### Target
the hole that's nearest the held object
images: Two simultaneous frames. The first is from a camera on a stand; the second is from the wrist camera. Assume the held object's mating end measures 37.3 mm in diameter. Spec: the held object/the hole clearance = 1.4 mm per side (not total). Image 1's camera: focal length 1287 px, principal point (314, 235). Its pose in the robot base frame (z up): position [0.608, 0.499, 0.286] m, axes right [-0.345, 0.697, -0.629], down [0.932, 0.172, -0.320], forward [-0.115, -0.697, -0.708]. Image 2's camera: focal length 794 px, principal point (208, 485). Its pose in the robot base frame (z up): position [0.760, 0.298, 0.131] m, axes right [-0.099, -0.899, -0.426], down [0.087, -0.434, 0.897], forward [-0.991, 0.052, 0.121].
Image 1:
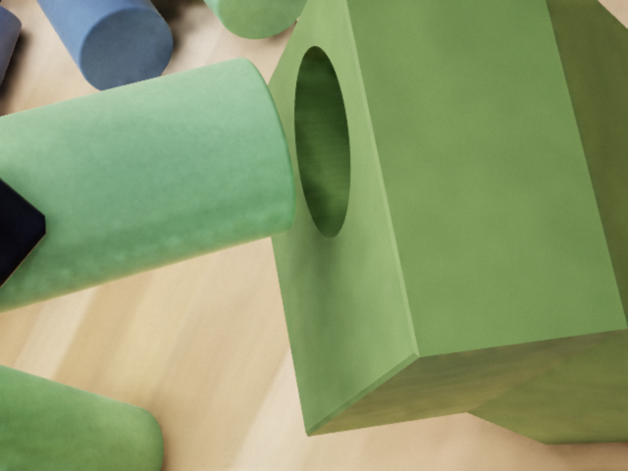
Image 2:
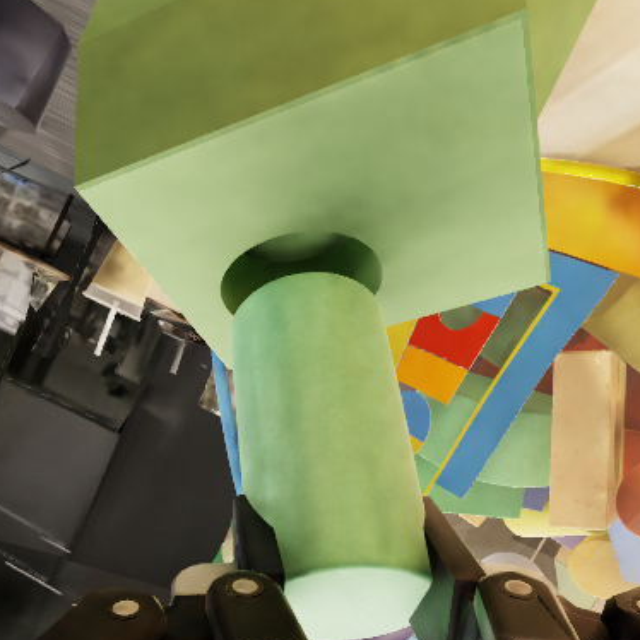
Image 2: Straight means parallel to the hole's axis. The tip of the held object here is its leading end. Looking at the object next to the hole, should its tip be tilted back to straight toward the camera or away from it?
Its tip should be tilted back toward the camera.
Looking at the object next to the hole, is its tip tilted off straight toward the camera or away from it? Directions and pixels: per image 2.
Its tip is tilted off away from the camera.
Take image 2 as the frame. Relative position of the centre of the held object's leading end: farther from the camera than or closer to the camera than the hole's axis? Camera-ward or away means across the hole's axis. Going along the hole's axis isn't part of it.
farther
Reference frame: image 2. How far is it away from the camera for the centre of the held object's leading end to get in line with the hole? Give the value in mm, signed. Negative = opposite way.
-0.7
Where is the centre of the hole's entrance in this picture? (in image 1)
(320, 142)
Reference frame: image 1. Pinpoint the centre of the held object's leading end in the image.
(266, 144)
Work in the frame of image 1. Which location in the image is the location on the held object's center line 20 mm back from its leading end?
(173, 168)
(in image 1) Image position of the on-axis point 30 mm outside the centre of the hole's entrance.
(179, 155)
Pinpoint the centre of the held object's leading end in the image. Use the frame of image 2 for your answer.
(305, 327)
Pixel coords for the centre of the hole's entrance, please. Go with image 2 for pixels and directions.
(300, 286)
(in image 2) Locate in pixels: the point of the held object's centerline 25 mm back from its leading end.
(316, 409)
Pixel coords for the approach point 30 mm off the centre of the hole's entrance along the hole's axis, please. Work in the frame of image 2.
(312, 392)
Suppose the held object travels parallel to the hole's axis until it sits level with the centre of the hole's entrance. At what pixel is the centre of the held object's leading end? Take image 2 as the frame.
(301, 288)
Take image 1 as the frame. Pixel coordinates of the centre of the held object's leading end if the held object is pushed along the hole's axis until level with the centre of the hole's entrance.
(320, 139)
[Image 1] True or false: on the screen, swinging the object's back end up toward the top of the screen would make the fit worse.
False
